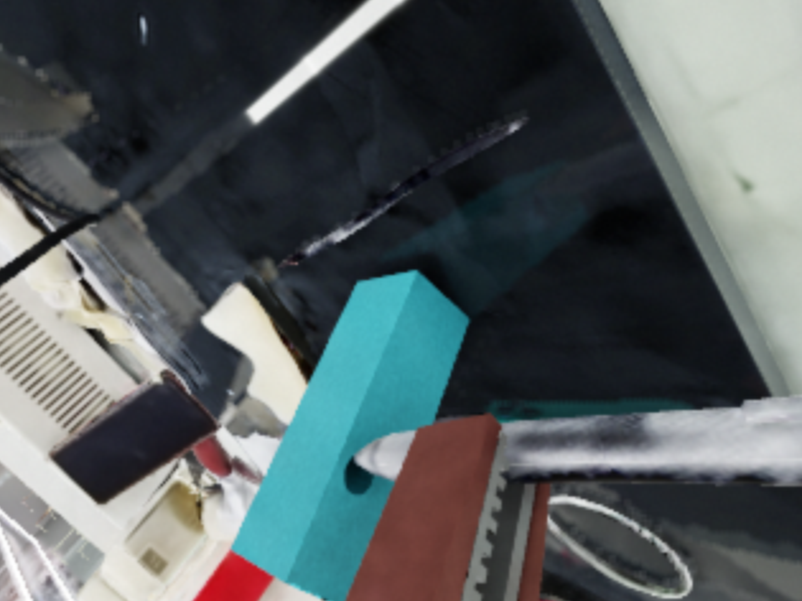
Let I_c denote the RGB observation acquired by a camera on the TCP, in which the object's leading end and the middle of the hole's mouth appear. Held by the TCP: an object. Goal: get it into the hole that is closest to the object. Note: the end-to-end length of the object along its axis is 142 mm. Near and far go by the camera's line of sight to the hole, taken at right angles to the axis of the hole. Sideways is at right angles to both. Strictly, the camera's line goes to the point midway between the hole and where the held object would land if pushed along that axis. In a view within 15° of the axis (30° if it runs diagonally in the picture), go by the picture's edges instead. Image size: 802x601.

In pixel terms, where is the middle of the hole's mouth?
[359, 473]
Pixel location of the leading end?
[356, 458]
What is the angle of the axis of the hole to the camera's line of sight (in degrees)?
40.0°
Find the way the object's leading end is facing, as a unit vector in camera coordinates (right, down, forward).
[-0.58, 0.28, 0.77]
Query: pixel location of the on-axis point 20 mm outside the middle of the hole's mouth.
[412, 486]
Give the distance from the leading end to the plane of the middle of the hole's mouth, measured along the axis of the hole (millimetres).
3 mm
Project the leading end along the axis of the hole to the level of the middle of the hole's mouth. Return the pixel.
[350, 457]
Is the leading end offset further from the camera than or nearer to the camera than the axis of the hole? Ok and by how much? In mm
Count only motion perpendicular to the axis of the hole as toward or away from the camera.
nearer, 4 mm
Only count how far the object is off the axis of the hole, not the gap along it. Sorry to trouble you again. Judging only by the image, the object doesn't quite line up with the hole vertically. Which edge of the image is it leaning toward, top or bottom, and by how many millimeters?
Top, 3 mm
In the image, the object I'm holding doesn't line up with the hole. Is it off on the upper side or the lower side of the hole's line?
upper
